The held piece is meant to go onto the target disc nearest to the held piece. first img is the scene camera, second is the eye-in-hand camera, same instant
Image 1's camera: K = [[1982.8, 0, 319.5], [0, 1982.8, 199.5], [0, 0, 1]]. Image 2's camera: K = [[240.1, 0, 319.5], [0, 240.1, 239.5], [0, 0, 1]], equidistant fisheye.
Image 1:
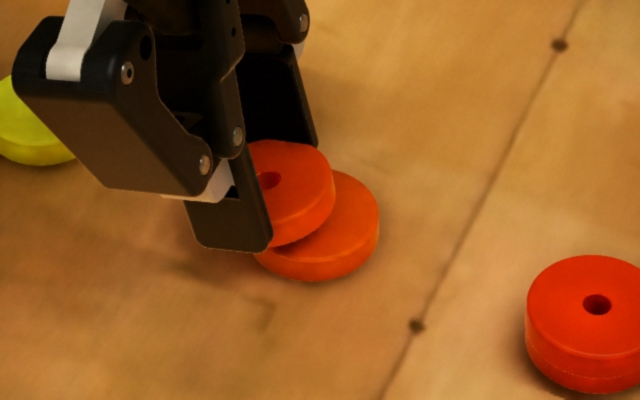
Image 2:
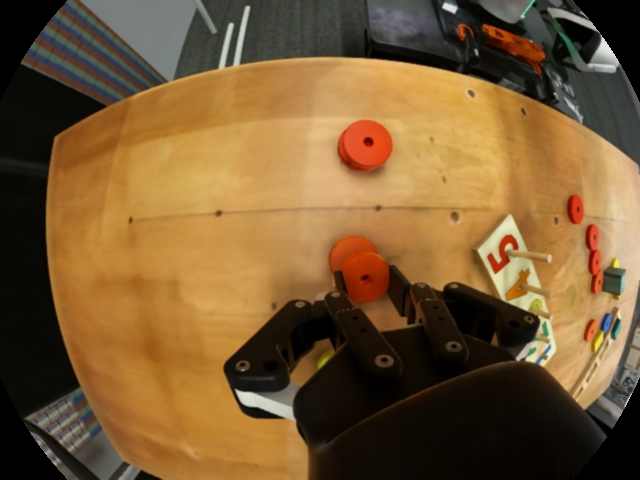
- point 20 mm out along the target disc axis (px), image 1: [311, 161]
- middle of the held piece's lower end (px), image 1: [272, 204]
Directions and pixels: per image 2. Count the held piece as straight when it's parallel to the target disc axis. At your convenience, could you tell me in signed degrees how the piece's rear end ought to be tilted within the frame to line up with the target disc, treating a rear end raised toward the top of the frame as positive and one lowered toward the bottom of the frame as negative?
+8°
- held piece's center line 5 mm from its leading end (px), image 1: [269, 191]
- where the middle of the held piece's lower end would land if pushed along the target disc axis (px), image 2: [362, 274]
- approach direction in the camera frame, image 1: [0.01, 0.71, 0.71]
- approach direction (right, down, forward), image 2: [0.00, -0.05, 1.00]
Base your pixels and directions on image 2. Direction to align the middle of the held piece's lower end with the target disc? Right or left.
left
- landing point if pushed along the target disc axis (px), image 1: [272, 216]
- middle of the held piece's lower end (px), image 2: [363, 275]
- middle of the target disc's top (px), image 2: [354, 261]
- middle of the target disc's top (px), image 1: [312, 212]
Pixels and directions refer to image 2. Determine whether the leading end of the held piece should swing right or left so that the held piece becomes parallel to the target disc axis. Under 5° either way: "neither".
neither
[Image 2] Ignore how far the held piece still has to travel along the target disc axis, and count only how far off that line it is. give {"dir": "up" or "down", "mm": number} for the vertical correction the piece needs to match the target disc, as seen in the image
{"dir": "up", "mm": 9.5}
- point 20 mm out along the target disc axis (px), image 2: [359, 265]
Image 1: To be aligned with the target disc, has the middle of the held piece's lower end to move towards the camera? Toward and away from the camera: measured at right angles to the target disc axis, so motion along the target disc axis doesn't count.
no
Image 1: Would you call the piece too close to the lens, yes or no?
Yes
